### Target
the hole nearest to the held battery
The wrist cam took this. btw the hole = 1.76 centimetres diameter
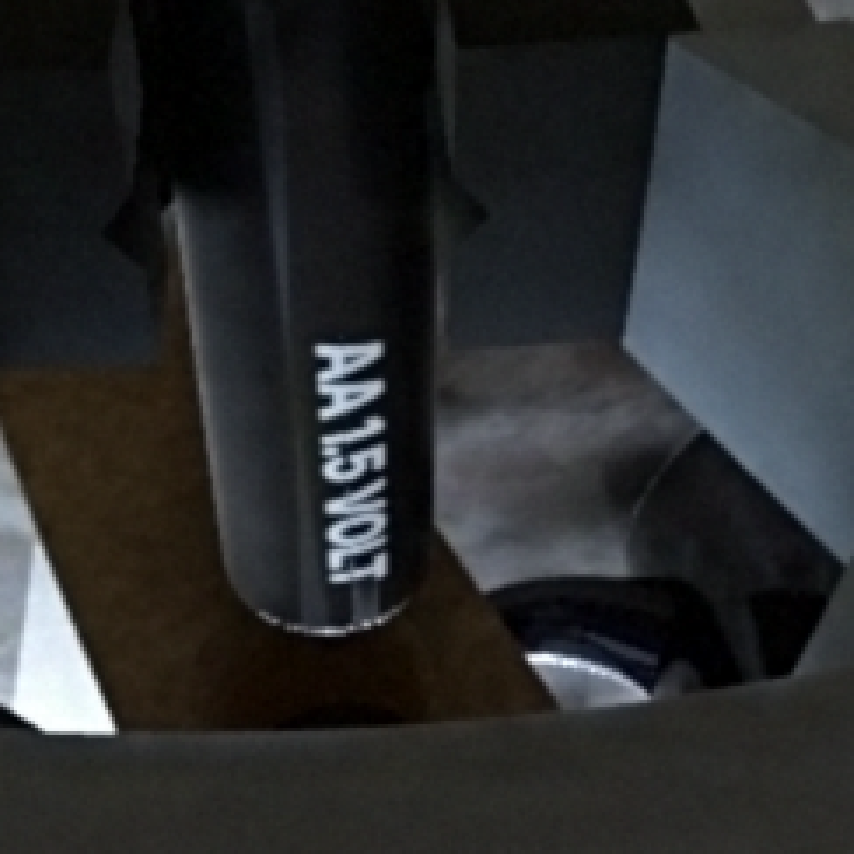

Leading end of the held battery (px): (329, 557)
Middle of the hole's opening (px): (309, 684)
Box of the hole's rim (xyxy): [188, 585, 432, 791]
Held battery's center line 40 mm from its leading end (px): (298, 78)
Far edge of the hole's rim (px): (285, 589)
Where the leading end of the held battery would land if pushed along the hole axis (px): (344, 623)
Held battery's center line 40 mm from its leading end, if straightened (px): (234, 126)
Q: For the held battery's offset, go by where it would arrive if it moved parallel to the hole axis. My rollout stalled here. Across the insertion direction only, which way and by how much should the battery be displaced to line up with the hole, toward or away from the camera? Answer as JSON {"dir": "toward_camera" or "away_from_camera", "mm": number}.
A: {"dir": "toward_camera", "mm": 4.5}
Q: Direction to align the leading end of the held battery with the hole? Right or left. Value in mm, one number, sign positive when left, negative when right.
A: 3.6
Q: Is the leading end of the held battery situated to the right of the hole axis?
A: Yes
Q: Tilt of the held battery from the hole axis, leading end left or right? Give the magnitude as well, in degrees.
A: Left, 6°
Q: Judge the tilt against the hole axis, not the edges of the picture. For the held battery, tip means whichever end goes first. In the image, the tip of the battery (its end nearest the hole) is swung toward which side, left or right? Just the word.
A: left
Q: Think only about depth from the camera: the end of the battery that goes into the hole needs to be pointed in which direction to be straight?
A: Away from the camera
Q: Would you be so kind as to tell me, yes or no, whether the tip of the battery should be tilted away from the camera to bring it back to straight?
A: Yes
